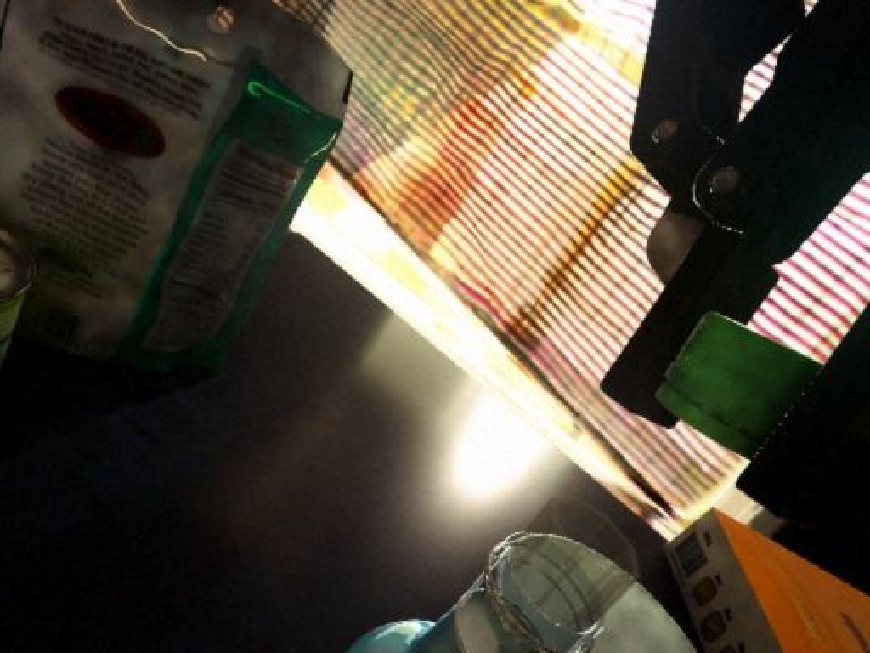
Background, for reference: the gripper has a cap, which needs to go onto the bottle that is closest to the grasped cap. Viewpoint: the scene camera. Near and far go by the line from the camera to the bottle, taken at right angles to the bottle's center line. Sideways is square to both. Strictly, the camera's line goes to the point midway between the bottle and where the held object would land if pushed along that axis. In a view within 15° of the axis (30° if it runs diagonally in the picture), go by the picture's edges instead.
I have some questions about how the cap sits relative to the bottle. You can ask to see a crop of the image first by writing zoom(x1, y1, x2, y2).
zoom(490, 273, 870, 653)
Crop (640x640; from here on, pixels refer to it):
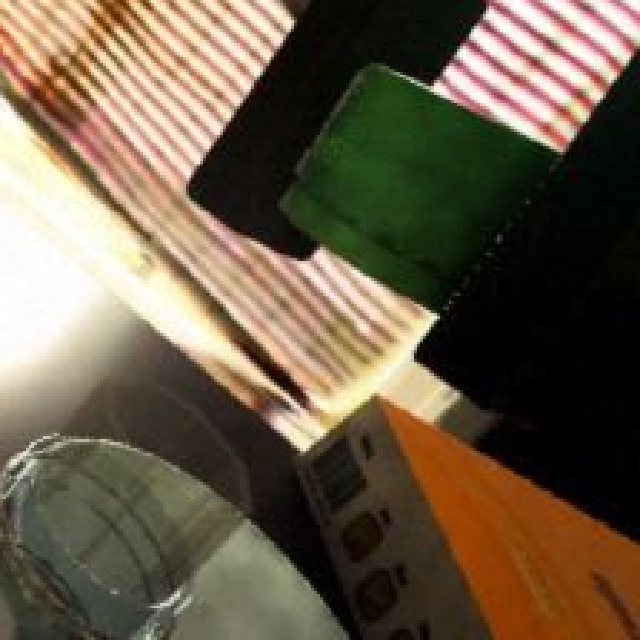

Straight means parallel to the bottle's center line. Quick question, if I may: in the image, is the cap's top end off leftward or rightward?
It is off 8° leftward.

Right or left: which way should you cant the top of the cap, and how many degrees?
Right, 8 degrees

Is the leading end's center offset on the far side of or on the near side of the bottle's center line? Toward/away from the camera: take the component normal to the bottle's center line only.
far side

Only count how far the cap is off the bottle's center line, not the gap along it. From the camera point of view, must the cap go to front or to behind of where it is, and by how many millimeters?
To front, 7.6 mm

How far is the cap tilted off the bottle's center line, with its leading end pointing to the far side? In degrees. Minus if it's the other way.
-4
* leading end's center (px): [386, 266]
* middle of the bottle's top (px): [177, 441]
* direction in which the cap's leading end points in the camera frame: [-0.43, 0.87, 0.22]
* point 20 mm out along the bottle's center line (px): [289, 316]
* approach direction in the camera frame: [-0.50, 0.79, 0.35]
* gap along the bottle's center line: 29.0 mm
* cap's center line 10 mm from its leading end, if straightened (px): [450, 196]
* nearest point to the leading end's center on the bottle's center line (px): [344, 254]
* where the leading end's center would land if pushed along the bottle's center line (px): [222, 445]
